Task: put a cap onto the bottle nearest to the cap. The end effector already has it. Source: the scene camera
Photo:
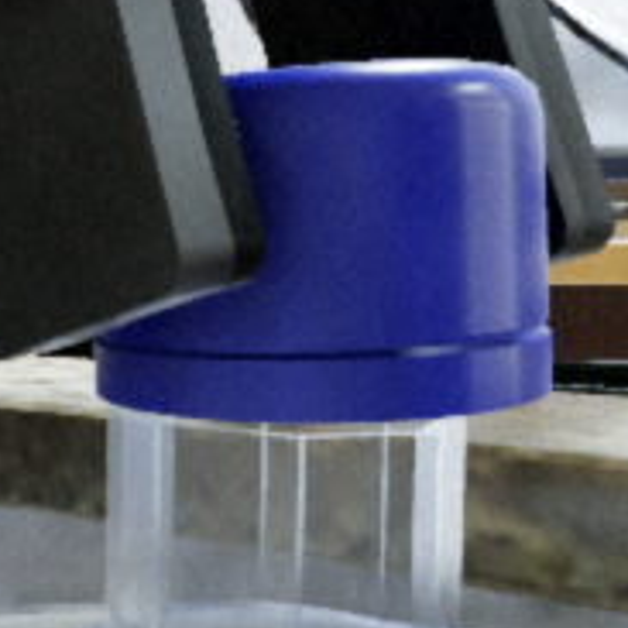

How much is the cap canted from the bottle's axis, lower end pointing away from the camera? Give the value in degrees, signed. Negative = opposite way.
+2.4

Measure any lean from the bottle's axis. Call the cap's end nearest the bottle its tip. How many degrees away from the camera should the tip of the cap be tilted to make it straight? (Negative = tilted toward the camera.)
-2.4°

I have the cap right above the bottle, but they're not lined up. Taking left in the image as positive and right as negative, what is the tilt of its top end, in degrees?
2.6°

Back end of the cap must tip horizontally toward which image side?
Right
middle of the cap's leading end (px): [310, 384]
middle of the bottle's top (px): [281, 408]
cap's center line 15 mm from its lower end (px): [304, 180]
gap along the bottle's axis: 2.2 mm
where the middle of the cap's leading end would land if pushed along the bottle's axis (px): [310, 413]
